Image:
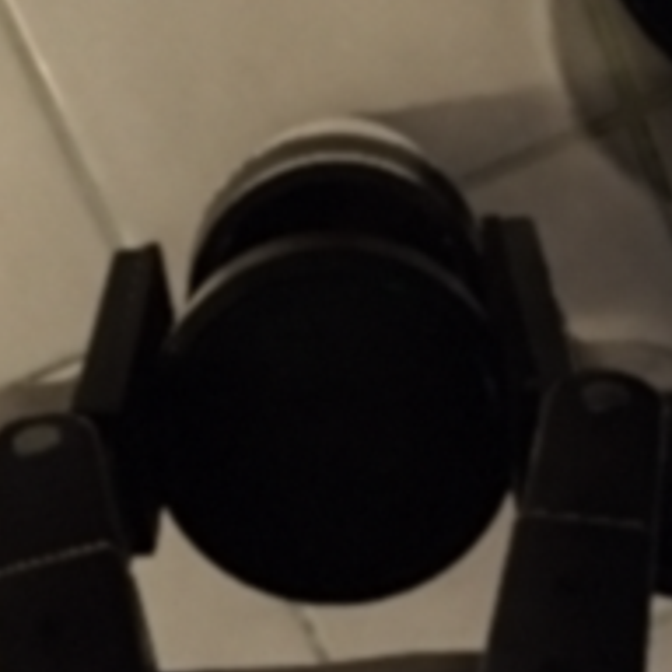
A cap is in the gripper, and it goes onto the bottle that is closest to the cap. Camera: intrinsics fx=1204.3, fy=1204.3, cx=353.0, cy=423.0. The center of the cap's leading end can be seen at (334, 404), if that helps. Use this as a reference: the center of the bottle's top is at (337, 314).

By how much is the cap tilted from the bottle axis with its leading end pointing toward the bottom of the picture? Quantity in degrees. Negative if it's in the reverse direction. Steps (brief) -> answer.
Leading end at (334, 404)
10 mm back along its center line: (333, 428)
If it were straight, that would be at (333, 425)
The difference has a component of 3.3 px toward the bottom of the picture
At about 8.05 px/mm, that's 3.3 / 8.05 = 0.4 mm
Its tail end leans asin(0.4 / 10) = 2° that way, so its leading end points toward the top of the picture
So: -2
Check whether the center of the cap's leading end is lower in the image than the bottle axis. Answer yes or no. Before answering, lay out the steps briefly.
Leading end at (334, 404), bottle at (337, 314)
Gap along the axis ≈ 6.5 mm
Pushed straight on, it lands at (335, 391)
Its miss has a component of 77.5 px toward the bottom of the picture
Scale that way ≈ 7.44 px/mm
Offset = 77.5 / 7.44 = 10.4 mm
So: yes
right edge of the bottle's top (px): (490, 313)
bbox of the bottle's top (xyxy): [186, 159, 488, 457]
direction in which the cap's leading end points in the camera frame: [0.00, -0.31, 0.95]
